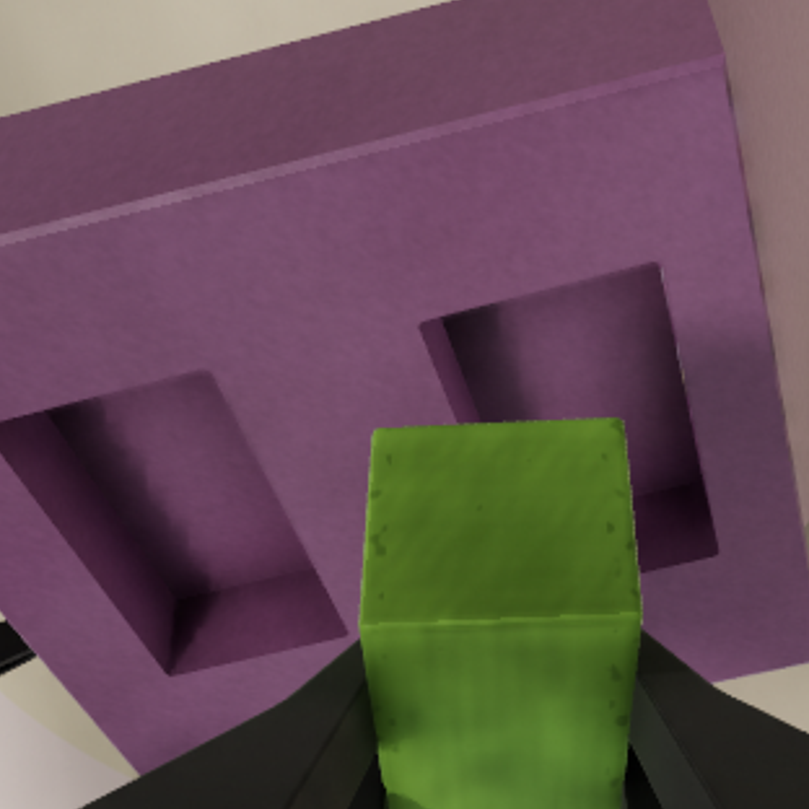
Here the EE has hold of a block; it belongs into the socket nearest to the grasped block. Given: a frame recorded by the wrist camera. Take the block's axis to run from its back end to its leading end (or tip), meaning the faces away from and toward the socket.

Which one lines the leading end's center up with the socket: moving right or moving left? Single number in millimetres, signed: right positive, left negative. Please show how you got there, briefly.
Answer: Leading end at (503, 581), socket at (587, 448)
Gap along the axis ≈ 35.2 mm
Pushed straight in, it lands at (485, 386)
Its miss has a component of 93.1 px left
Scale that way ≈ 6.78 px/mm
Offset = 93.1 / 6.78 = 13.7 mm
Answer: 13.7
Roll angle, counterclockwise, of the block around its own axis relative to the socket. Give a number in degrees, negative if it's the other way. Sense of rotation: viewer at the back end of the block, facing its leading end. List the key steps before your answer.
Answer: Across its leading end, its midline runs from (391, 584) to (614, 578)
Matched to the socket, that would run from (396, 599) to (612, 563)
So it's rolled about 13° clockwise
Answer: -13
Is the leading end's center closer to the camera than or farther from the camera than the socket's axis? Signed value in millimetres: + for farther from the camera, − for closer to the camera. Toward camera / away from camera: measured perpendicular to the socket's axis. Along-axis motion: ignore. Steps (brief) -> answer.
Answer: Leading end at (503, 581), socket at (587, 448)
Gap along the axis ≈ 35.2 mm
Pushed straight in, it lands at (485, 386)
Its miss has a component of 74.5 px closer to the camera
Scale that way ≈ 4.68 px/mm
Offset = 74.5 / 4.68 = 15.9 mm
Answer: -15.9
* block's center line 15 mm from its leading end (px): (504, 683)
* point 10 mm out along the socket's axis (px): (594, 498)
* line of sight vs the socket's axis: 48°
